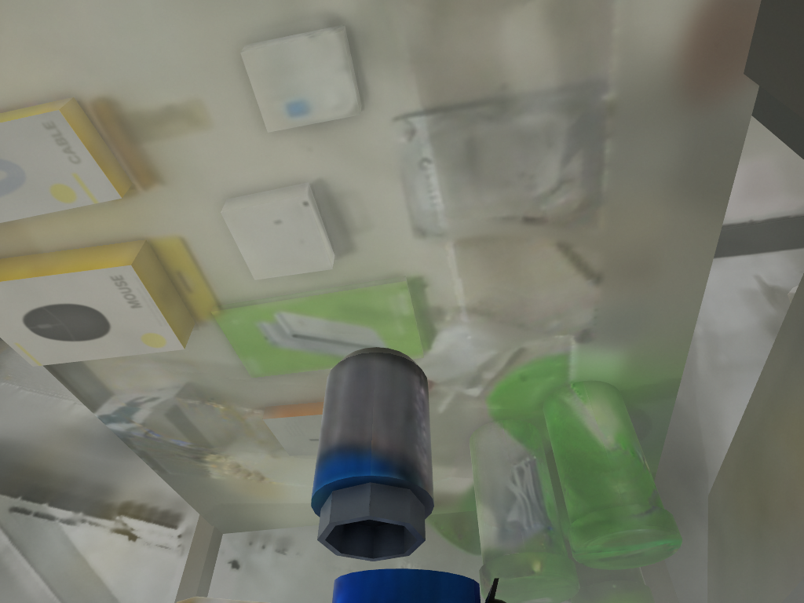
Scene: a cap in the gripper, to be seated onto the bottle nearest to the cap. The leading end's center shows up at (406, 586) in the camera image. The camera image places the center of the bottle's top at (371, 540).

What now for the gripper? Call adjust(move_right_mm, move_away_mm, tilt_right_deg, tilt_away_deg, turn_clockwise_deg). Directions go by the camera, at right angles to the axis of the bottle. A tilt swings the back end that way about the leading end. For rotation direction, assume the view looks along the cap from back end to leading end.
adjust(-6.7, 2.1, 1, -7, 0)
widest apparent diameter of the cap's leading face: 146 px
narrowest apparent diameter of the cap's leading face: 31 px
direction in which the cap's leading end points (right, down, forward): [0.02, -0.77, 0.64]
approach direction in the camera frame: [0.00, -0.68, 0.73]
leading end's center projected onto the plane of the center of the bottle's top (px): (406, 536)
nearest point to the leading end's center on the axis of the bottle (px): (369, 589)
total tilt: 7°
